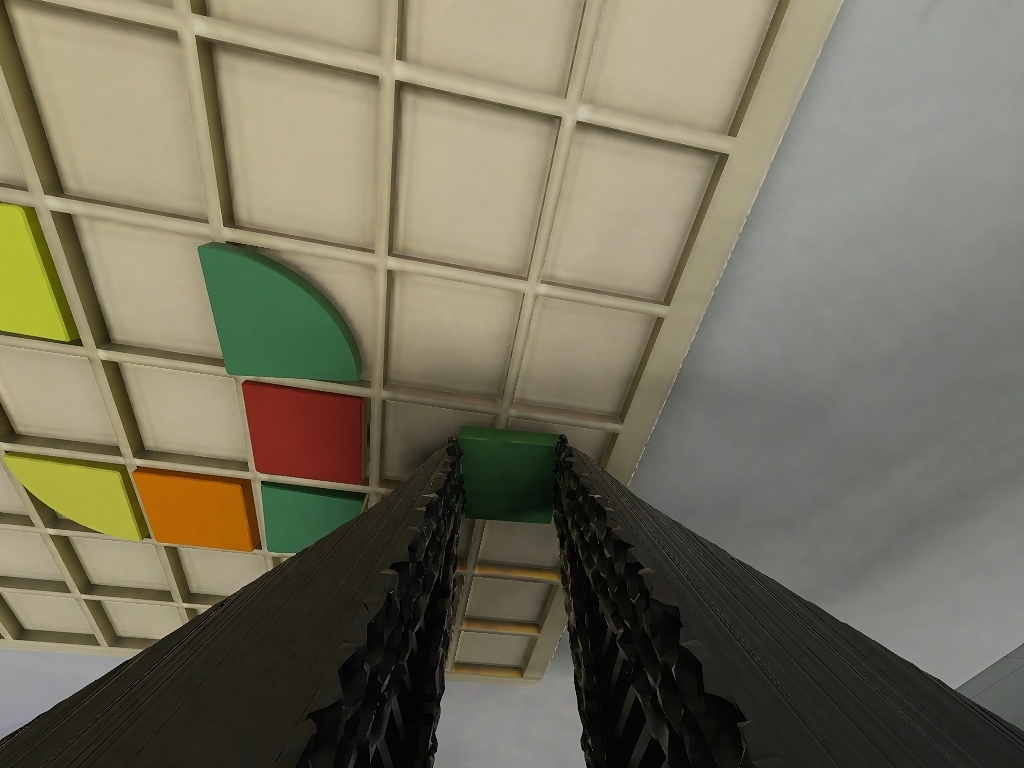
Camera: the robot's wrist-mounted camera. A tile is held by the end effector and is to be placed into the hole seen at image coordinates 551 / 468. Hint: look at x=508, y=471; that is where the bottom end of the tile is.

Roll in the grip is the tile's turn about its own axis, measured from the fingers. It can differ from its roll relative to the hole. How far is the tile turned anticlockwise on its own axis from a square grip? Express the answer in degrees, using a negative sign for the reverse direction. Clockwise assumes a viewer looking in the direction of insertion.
-6
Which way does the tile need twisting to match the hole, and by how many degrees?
Clockwise, 4°
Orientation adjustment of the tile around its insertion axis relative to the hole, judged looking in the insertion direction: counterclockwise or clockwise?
clockwise
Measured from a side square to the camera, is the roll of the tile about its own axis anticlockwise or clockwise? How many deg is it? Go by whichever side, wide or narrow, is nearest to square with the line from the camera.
Clockwise, 8 degrees
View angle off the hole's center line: 41 degrees
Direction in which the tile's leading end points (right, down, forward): [-0.02, -0.47, 0.88]
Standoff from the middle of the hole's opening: 0 mm
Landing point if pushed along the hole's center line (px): x=508, y=469
